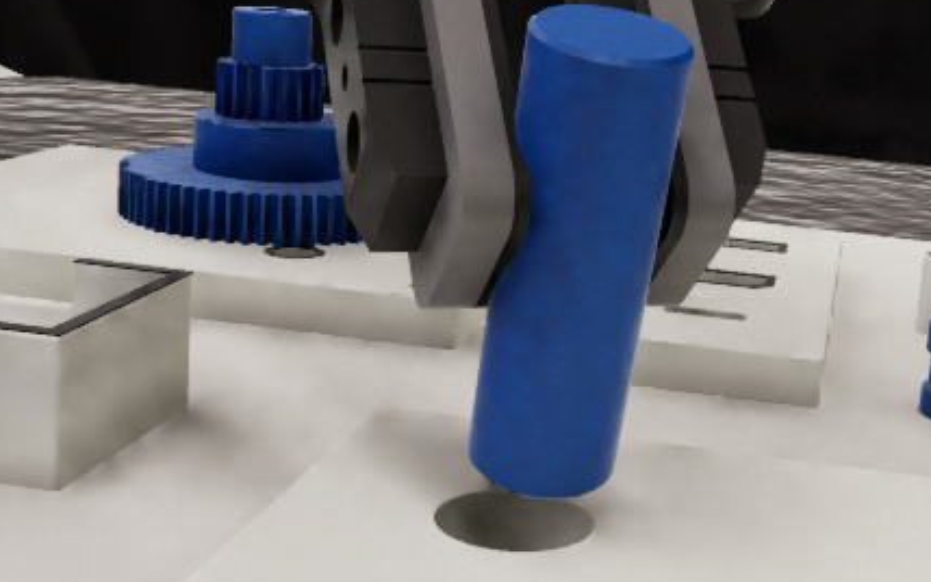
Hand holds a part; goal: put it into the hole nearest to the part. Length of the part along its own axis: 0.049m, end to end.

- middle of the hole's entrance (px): [515, 517]
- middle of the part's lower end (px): [540, 458]
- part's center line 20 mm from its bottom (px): [568, 296]
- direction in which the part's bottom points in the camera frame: [-0.18, 0.89, 0.42]
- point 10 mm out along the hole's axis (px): [521, 428]
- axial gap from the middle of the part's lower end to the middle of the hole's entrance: 6.0 mm
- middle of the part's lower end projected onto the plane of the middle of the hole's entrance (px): [536, 511]
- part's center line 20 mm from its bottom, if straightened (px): [554, 278]
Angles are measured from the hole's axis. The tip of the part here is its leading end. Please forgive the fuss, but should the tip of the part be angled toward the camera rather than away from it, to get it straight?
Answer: Yes
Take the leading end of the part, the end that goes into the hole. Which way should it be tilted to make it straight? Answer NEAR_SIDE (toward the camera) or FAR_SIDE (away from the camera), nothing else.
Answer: NEAR_SIDE
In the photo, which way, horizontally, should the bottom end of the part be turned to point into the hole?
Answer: Right
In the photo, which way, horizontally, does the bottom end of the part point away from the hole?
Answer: Left
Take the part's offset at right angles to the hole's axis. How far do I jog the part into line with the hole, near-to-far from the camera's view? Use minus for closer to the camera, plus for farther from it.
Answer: -2.3 mm
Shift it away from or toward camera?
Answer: Toward
